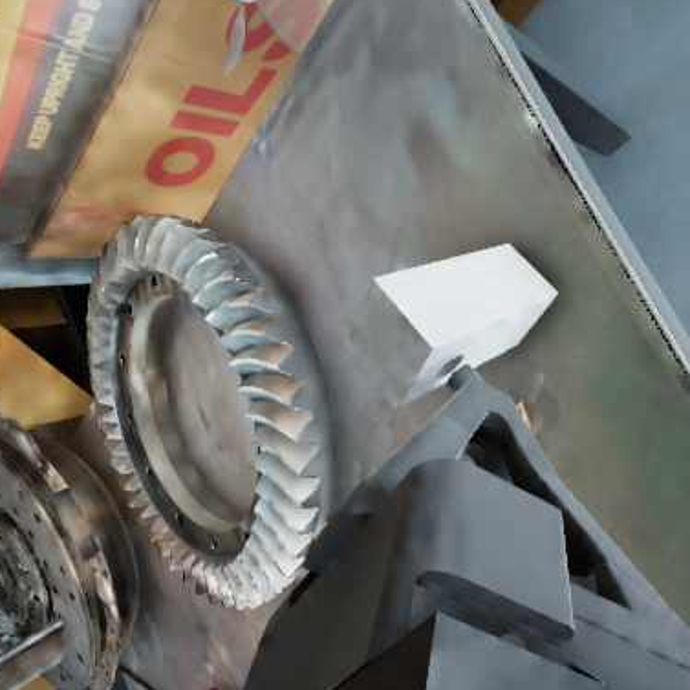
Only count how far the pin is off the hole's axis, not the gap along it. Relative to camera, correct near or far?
Far
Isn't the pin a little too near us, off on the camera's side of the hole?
Yes
